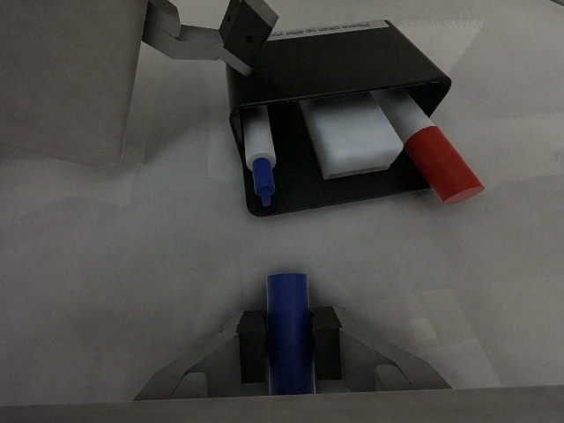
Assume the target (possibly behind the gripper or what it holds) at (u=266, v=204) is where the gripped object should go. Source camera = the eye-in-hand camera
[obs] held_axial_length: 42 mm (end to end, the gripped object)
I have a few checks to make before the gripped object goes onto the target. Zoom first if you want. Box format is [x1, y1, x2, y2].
[160, 130, 390, 360]
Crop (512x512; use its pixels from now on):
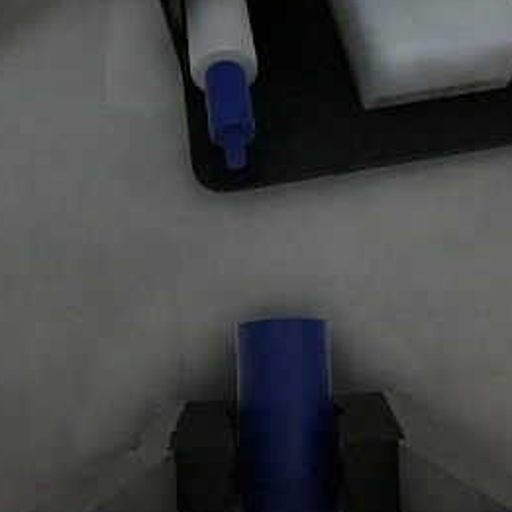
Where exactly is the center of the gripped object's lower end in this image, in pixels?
(281, 324)
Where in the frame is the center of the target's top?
(237, 165)
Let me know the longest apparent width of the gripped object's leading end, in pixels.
91 px
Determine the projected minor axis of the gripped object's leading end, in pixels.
11 px
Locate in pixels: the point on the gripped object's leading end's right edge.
(326, 322)
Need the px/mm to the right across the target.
4.3
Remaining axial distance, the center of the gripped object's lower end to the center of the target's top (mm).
35.4 mm
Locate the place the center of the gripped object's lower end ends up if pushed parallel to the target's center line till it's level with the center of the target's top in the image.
(255, 177)
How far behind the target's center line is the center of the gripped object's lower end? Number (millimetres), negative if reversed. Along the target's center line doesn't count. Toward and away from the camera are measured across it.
+7.5
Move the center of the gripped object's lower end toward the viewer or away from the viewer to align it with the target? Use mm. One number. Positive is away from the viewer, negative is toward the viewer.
-7.5
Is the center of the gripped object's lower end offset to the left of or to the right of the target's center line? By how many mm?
Right, 4.0 mm
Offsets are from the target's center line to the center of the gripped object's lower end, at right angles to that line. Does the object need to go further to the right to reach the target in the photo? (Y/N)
N
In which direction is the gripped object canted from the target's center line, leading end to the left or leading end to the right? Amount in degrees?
Right, 7°
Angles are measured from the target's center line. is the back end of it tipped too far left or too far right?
left
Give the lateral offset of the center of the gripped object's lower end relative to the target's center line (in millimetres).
8.5 mm
